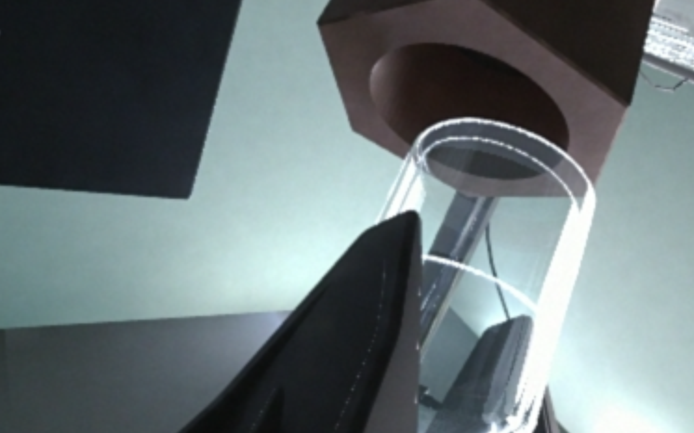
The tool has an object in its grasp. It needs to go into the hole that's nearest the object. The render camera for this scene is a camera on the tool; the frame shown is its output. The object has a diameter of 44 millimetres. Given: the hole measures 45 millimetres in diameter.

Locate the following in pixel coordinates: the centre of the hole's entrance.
(467, 121)
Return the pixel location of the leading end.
(504, 174)
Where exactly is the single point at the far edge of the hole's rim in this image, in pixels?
(454, 169)
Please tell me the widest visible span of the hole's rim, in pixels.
211
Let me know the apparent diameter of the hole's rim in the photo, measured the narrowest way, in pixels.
118
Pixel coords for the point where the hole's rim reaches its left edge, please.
(369, 84)
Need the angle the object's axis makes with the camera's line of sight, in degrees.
60
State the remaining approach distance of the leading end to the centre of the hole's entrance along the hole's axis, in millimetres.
3.2 mm
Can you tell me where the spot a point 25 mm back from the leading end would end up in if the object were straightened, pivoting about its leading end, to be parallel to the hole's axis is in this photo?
(471, 270)
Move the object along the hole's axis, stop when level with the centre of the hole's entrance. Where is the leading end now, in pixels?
(508, 163)
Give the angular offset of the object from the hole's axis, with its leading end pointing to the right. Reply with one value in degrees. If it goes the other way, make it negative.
1
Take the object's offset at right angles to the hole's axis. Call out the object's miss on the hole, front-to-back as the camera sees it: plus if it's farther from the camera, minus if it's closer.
+10.6 mm
